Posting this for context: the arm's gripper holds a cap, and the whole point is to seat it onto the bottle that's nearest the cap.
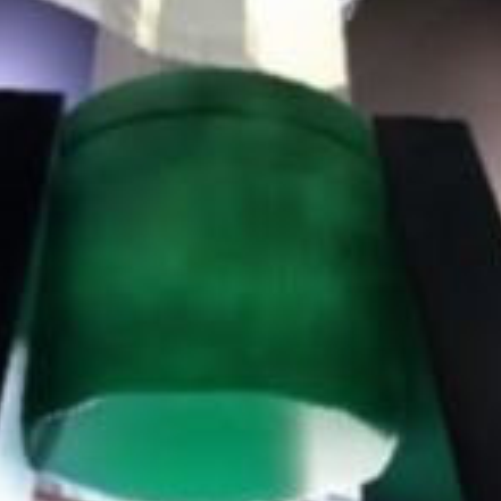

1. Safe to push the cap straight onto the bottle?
Yes. It's lined up and straight, so slide it straight on.
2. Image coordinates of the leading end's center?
(214, 164)
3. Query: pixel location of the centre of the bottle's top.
(223, 144)
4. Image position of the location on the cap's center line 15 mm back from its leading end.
(210, 363)
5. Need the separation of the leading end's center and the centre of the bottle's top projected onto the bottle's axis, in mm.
1.3
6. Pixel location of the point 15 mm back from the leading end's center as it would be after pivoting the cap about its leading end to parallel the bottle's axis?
(211, 364)
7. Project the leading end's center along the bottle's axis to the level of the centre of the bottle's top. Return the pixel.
(215, 149)
